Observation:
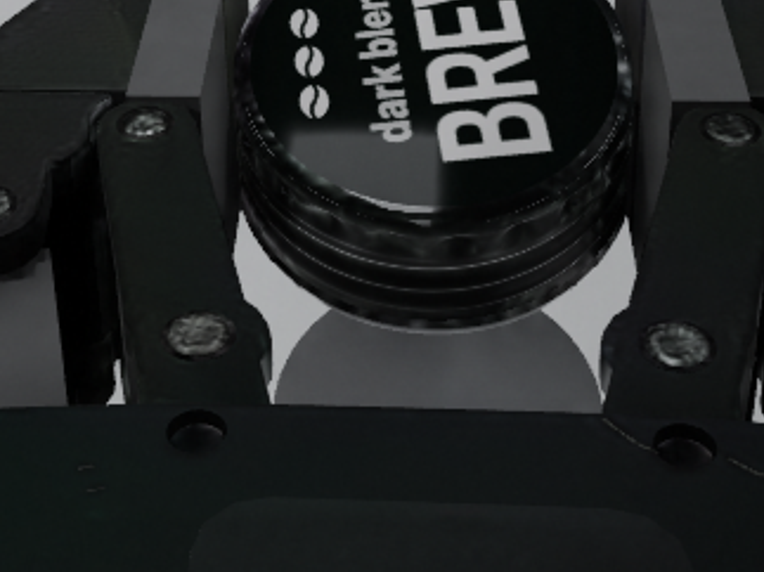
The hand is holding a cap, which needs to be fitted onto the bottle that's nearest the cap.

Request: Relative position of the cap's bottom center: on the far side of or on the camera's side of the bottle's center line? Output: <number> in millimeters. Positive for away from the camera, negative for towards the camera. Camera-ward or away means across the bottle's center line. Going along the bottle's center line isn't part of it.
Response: 12
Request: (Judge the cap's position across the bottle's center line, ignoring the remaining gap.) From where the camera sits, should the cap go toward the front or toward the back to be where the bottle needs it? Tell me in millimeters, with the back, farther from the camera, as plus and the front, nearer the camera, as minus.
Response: -12 mm
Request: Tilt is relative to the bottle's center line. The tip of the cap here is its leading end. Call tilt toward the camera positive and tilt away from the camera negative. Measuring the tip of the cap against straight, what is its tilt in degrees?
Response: -3°
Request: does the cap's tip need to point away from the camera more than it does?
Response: no
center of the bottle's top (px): (436, 411)
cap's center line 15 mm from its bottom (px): (431, 76)
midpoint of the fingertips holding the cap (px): (431, 10)
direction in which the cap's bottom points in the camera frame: [0.08, 0.72, 0.69]
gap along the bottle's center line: 23 mm
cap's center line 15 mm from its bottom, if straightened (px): (428, 70)
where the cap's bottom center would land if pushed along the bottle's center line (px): (436, 312)
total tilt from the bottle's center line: 3°
